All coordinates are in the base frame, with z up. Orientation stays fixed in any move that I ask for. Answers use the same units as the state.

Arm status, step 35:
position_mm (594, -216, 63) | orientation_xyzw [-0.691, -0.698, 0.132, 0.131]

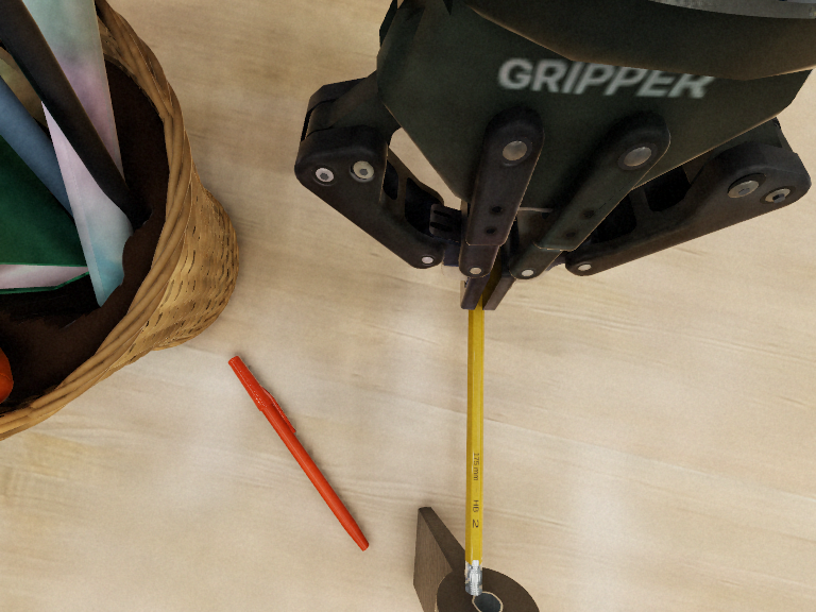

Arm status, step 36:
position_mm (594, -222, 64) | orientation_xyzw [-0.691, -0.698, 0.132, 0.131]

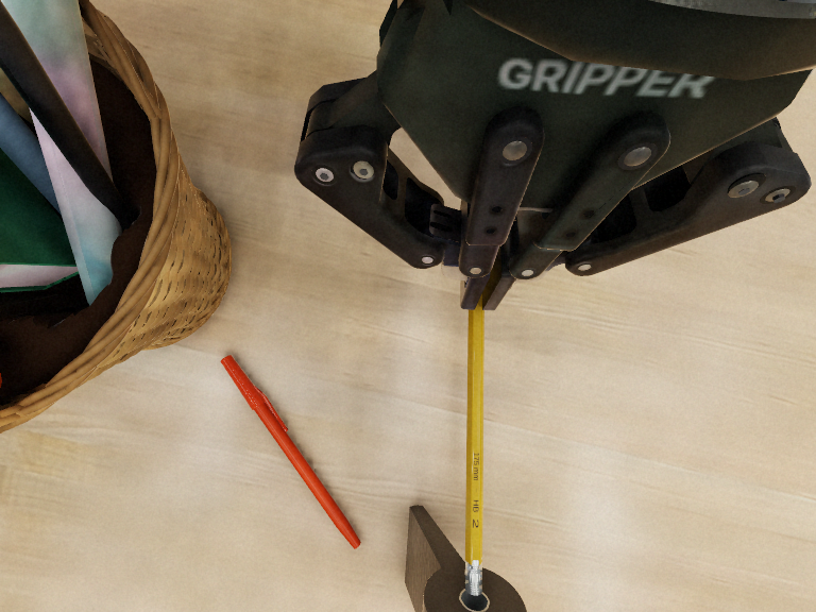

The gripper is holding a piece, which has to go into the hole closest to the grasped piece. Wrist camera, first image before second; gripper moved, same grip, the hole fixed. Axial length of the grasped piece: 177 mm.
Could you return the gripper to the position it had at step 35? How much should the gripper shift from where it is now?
(0, 6, -1)
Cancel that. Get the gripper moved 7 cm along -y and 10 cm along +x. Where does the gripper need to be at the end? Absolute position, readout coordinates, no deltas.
(694, -292, 64)
